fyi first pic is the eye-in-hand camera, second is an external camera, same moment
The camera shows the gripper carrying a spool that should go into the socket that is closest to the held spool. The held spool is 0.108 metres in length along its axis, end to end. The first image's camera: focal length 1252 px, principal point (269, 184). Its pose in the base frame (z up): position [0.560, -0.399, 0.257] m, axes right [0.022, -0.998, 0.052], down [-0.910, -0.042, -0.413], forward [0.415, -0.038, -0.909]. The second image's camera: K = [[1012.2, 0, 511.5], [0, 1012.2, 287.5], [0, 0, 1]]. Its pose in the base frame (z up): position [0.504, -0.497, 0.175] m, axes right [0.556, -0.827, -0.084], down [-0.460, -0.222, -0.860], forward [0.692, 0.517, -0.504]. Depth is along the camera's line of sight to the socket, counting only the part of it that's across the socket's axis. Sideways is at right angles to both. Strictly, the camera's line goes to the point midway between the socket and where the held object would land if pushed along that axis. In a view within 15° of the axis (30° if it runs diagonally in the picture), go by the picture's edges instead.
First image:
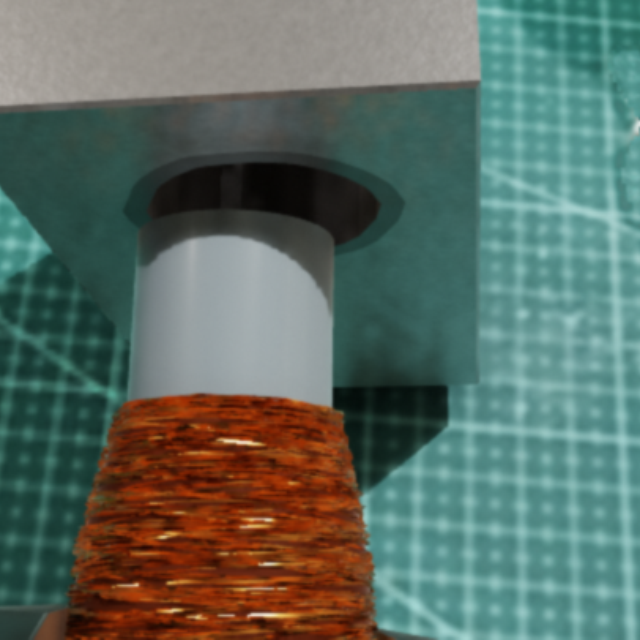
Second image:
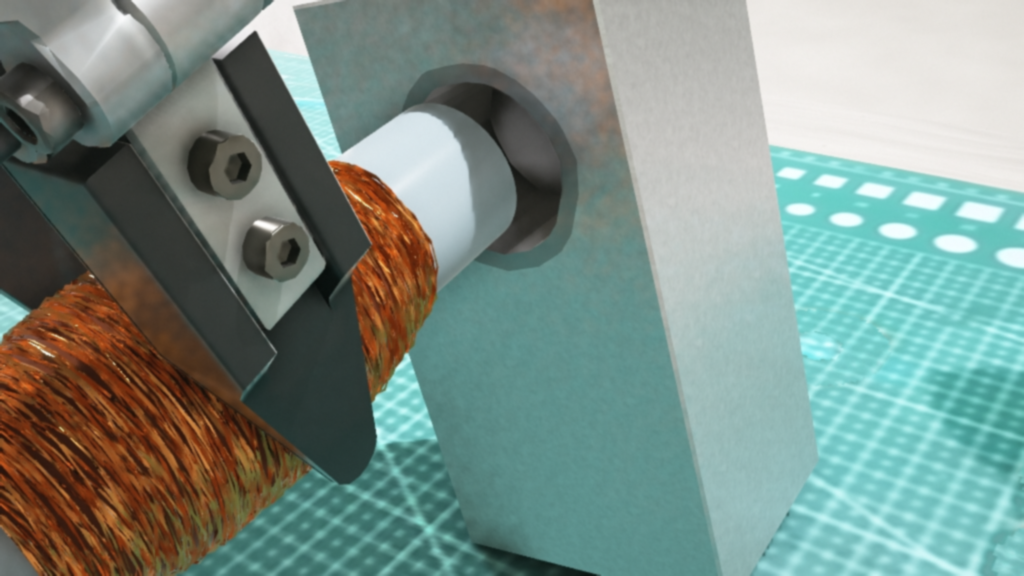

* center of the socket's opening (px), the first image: (263, 211)
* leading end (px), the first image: (235, 239)
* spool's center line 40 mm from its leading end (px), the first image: (222, 570)
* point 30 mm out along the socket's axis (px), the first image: (257, 444)
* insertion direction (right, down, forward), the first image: [0.02, -0.91, 0.41]
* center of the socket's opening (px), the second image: (484, 170)
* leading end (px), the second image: (451, 174)
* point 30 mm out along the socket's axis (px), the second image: (361, 250)
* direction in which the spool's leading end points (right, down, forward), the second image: [0.55, -0.53, 0.64]
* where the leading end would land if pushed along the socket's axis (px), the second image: (466, 165)
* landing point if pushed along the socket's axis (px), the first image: (237, 209)
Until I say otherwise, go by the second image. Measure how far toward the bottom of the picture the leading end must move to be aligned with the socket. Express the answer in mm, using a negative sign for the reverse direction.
+2.2
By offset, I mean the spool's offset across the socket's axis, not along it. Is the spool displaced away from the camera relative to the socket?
Yes
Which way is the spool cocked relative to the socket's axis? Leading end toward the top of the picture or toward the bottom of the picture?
up
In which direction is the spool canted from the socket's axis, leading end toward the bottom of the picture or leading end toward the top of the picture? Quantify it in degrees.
up, 4 deg
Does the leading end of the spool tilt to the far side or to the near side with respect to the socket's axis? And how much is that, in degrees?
near side, 3 deg
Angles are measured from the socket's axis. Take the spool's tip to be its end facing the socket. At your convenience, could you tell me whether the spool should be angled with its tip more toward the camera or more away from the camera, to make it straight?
Away
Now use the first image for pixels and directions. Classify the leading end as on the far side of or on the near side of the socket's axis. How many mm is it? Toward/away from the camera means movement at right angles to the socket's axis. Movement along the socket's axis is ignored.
near side, 0.4 mm
